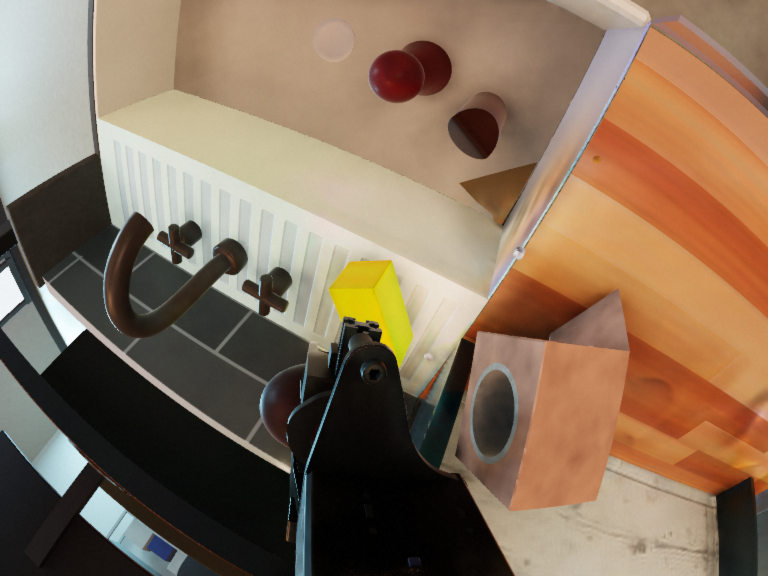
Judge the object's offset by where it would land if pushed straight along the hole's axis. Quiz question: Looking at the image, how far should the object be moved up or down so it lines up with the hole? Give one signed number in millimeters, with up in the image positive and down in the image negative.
+2 mm
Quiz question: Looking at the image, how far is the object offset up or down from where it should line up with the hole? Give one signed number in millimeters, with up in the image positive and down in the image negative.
-2 mm
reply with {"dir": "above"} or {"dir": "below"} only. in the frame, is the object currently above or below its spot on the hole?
{"dir": "below"}
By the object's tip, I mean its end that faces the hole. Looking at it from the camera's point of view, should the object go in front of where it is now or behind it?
front
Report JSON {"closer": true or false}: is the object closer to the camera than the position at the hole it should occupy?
{"closer": false}
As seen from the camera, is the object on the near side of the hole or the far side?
far
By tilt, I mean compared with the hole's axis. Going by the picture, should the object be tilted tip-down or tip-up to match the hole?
tip-down
